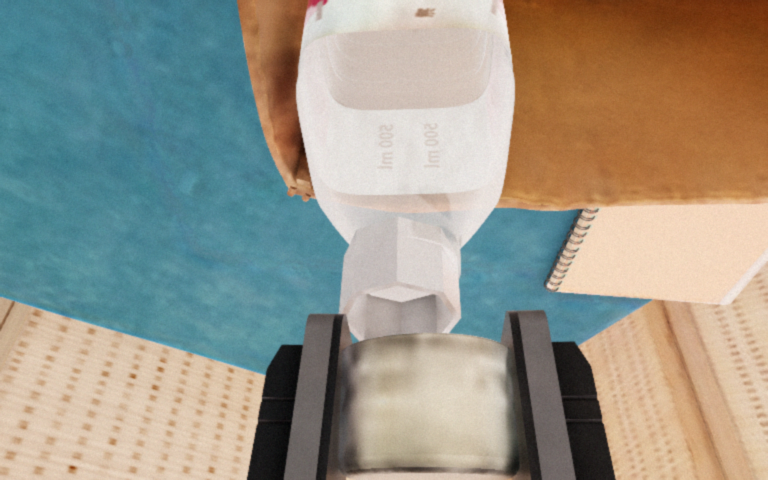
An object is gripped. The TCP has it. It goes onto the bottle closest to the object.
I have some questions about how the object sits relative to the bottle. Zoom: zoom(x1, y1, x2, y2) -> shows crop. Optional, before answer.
zoom(250, 60, 670, 480)
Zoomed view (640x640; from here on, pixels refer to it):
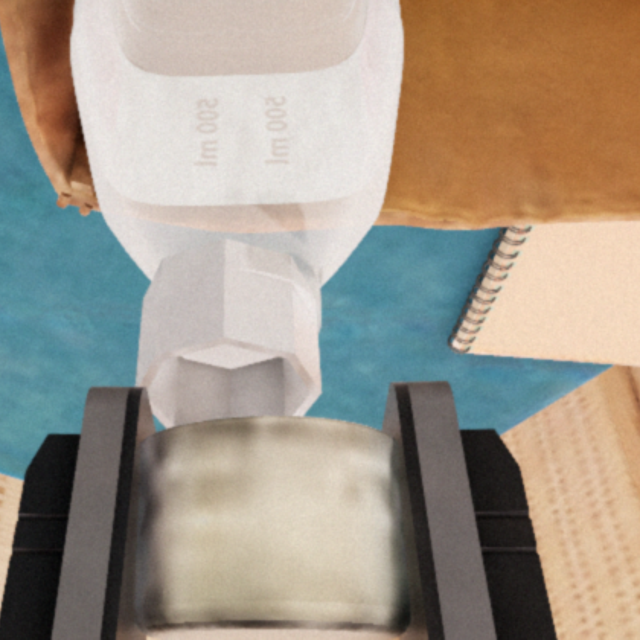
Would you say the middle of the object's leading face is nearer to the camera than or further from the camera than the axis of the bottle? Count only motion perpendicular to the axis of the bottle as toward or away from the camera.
nearer
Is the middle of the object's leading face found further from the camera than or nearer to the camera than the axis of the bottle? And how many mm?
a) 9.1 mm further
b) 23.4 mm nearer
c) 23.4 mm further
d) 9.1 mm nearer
d
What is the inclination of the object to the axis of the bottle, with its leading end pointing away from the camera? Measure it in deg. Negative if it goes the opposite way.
-16
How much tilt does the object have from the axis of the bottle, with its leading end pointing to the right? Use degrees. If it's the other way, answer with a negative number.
0
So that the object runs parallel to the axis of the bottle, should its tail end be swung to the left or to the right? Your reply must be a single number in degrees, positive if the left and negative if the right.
0
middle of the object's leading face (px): [267, 452]
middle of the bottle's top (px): [227, 393]
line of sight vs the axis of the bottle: 56°
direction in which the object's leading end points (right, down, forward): [0.01, -0.90, 0.43]
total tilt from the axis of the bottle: 16°
